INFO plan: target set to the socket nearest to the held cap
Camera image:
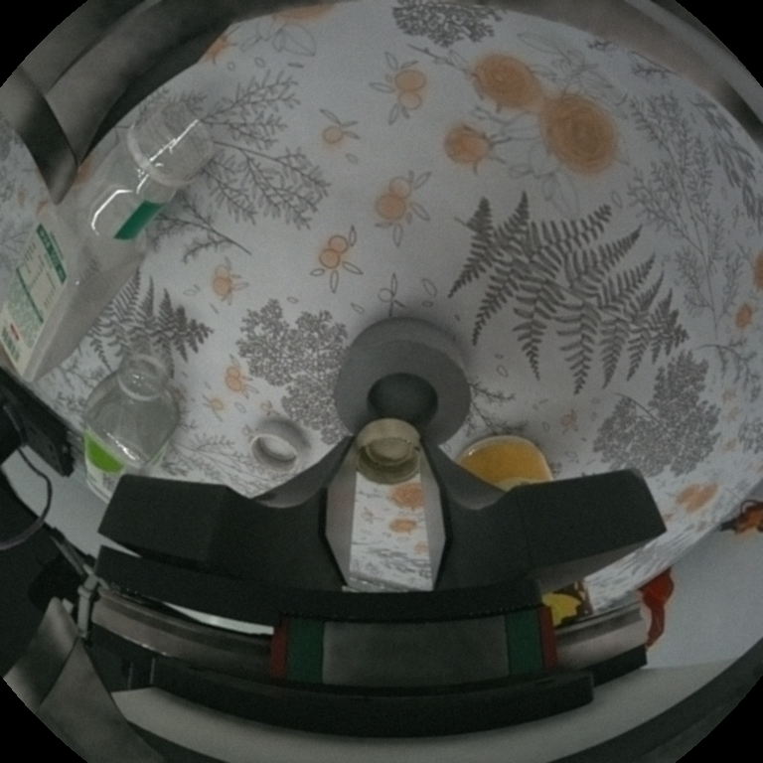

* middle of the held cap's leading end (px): [389, 443]
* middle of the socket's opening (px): [402, 404]
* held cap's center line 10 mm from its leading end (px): [388, 458]
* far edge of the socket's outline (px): [399, 432]
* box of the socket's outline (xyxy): [366, 372, 438, 432]
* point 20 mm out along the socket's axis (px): [400, 432]
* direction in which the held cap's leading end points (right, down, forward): [0.03, -0.51, 0.86]
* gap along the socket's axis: 5.5 mm
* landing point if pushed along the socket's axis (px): [389, 436]
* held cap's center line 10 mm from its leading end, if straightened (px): [387, 458]

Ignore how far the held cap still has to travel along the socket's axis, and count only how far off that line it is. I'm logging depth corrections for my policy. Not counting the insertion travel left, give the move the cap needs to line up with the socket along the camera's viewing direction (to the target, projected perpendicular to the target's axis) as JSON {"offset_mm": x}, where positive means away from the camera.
{"offset_mm": -19.4}

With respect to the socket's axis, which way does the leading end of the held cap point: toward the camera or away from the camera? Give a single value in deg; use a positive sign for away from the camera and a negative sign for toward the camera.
0.3

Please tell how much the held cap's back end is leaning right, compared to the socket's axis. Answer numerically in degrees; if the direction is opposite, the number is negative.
3.1

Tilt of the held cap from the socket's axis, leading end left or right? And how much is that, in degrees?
left, 3.1 degrees
